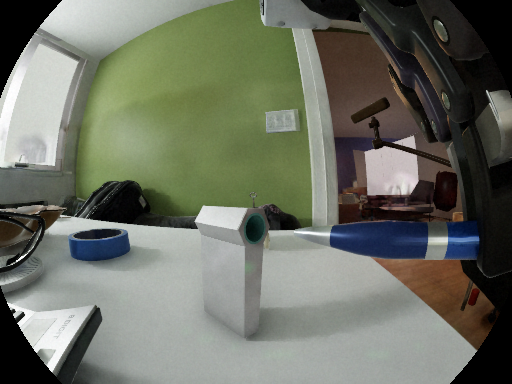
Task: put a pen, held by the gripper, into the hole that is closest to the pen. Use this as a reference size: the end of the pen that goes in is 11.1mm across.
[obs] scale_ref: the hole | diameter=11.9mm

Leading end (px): (295, 232)
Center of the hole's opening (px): (255, 228)
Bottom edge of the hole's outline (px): (253, 241)
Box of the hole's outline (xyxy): [245, 215, 264, 241]
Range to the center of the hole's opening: 8.3 cm
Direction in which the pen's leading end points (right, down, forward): [-0.73, 0.03, 0.68]
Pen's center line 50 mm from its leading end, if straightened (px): (439, 240)
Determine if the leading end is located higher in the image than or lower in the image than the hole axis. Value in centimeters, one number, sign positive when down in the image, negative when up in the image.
-0.04
